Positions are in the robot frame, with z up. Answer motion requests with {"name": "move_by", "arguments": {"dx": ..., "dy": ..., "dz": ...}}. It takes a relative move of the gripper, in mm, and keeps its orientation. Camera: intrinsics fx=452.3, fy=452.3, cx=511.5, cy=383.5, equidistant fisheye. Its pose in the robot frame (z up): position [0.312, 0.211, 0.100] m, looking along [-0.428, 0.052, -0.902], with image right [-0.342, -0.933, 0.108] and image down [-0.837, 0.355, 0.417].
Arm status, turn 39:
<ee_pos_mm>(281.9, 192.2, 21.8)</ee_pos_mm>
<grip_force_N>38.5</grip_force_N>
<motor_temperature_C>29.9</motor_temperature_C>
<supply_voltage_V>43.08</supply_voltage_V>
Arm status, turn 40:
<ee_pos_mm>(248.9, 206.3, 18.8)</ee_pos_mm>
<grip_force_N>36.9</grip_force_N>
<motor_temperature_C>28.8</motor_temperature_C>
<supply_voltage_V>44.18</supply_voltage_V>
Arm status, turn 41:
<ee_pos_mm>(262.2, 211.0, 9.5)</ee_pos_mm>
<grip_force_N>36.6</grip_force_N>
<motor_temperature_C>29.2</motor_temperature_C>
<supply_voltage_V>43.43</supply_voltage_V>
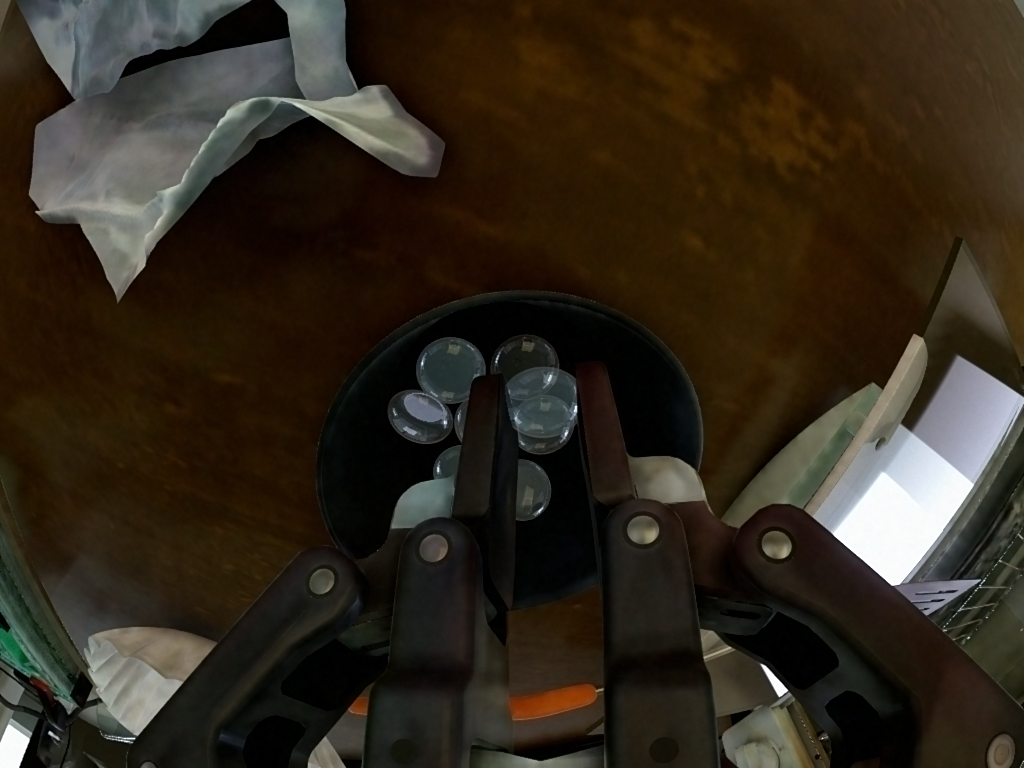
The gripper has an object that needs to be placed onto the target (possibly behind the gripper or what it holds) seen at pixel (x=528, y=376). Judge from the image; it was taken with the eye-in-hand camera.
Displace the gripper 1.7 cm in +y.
{"name": "move_by", "arguments": {"dx": 0.0, "dy": 17.0, "dz": 0.0}}
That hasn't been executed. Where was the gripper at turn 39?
(281.9, 192.2, 21.8)
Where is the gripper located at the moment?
(262.2, 211.0, 9.5)
